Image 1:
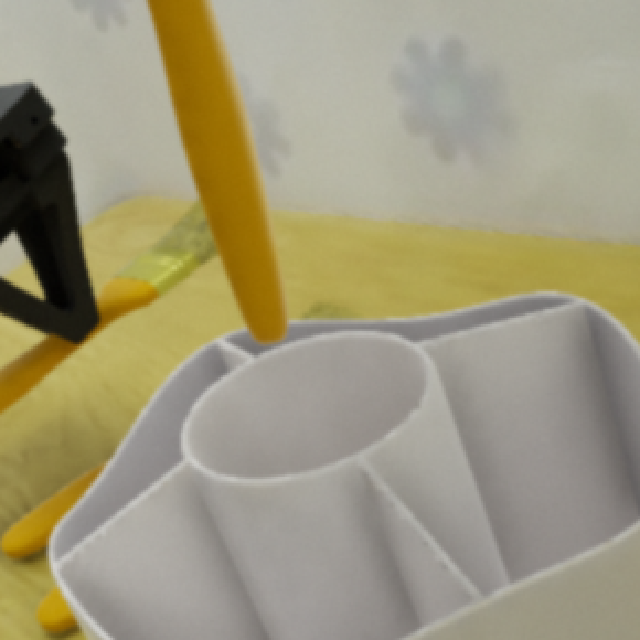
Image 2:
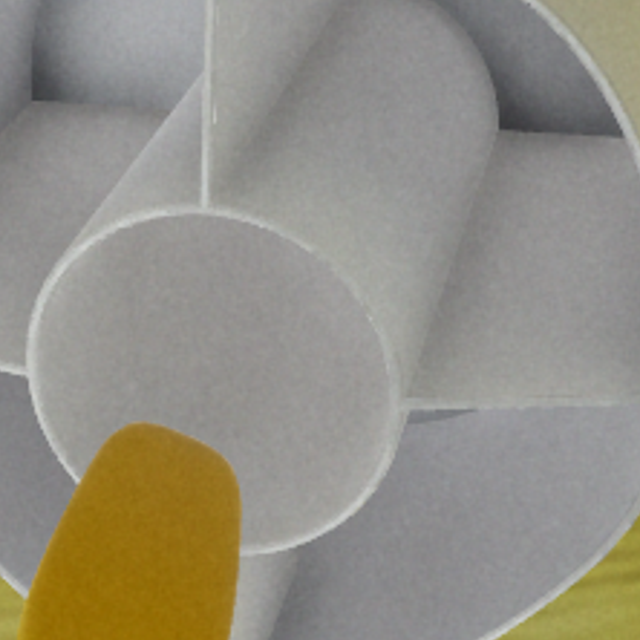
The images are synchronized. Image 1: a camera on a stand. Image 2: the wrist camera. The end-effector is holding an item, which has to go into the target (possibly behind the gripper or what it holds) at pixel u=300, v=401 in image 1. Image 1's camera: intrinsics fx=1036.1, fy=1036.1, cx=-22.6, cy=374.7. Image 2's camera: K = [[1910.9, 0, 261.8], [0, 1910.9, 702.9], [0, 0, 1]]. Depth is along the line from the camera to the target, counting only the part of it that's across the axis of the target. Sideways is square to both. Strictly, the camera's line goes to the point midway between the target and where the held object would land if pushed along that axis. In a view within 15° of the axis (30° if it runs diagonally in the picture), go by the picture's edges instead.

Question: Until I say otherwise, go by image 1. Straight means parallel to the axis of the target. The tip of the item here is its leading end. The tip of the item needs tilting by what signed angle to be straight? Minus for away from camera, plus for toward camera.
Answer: +7°
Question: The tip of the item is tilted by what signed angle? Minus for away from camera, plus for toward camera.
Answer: -7°
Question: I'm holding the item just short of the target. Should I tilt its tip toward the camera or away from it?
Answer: Toward the camera.
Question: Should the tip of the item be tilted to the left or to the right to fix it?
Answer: The tip should be tilted to the right.
